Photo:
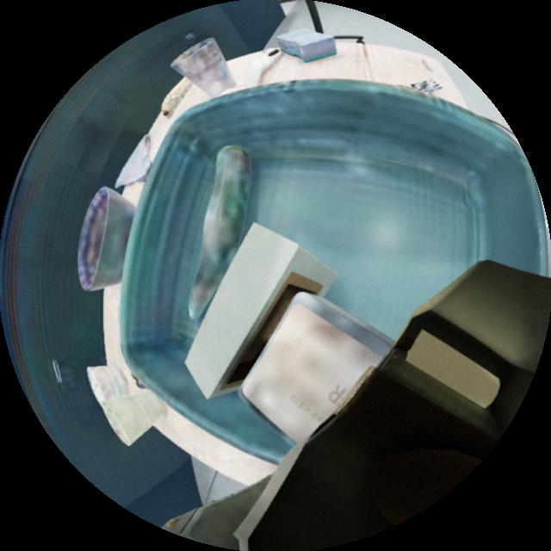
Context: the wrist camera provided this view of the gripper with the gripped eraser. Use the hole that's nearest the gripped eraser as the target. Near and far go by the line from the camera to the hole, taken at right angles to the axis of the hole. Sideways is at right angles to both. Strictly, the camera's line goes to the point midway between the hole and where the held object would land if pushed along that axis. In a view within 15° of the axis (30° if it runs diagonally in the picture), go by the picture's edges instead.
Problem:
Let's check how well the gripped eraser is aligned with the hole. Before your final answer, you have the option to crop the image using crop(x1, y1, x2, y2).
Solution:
crop(110, 210, 350, 450)
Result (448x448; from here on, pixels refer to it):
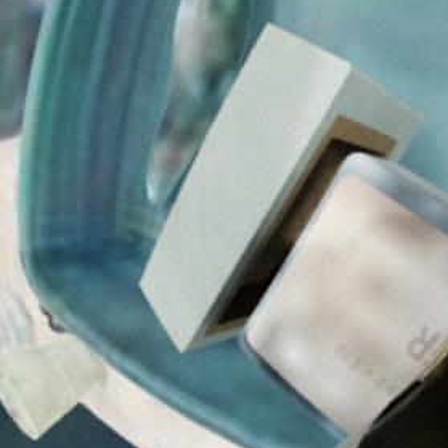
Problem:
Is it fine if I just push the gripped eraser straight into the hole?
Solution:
No. Tilt the gripped eraser's rear end 4° to the left, pivoting on its leading end. Shift the gripped eraser 7 mm further from the camera. Then push it straight in.
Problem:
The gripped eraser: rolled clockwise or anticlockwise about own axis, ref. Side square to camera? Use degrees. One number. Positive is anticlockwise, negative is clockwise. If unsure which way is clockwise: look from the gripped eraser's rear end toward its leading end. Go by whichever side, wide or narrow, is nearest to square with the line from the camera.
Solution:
+24
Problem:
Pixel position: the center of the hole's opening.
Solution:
(303,241)
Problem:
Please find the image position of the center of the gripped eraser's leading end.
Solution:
(316,252)
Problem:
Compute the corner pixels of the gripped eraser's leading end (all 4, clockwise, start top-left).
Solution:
(348,148), (390,161), (294,315), (234,339)
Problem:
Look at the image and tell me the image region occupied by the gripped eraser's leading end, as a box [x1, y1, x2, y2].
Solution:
[234, 148, 390, 339]
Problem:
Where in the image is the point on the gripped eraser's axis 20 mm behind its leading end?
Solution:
(372,296)
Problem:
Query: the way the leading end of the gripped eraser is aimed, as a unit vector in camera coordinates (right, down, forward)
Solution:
[-0.71, -0.44, 0.55]
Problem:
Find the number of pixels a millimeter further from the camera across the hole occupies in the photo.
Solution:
1.3
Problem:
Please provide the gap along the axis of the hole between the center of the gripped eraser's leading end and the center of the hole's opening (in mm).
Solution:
8
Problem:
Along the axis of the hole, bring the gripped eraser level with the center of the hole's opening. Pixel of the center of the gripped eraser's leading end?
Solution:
(297,234)
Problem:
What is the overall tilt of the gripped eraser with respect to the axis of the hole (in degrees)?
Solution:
4
